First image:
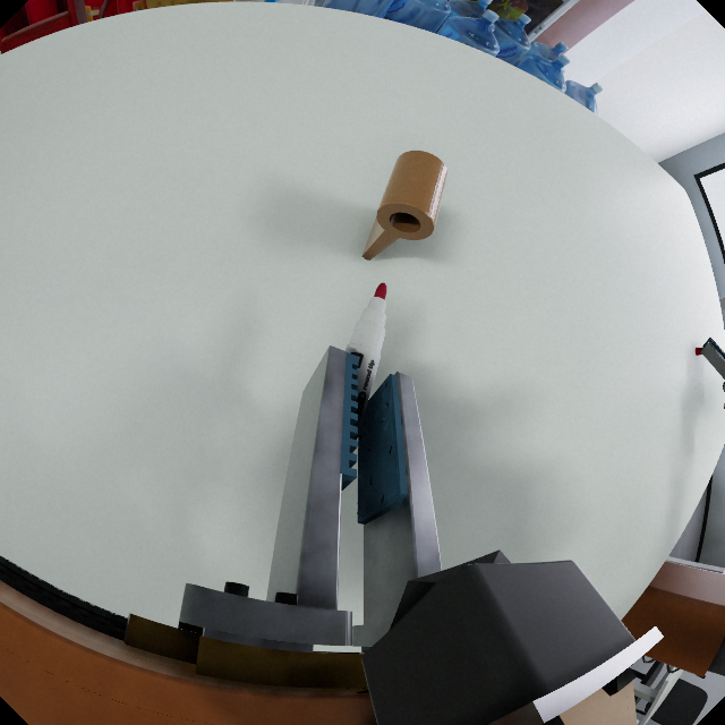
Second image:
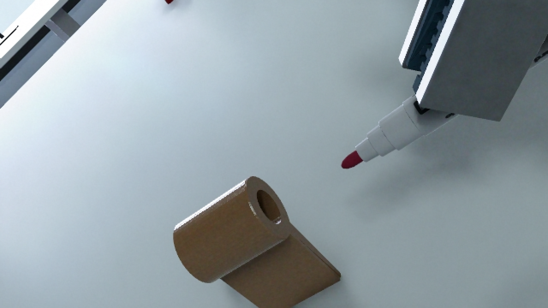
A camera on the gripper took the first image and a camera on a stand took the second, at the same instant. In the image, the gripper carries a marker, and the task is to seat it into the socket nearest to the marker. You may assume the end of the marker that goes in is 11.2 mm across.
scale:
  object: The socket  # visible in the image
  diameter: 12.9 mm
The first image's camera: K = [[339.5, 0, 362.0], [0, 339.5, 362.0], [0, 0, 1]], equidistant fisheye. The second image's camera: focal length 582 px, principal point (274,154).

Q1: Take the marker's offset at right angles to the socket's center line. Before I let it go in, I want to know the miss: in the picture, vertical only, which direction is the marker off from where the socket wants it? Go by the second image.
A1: Down

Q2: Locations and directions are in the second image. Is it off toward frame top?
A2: No

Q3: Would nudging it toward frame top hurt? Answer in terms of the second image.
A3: No
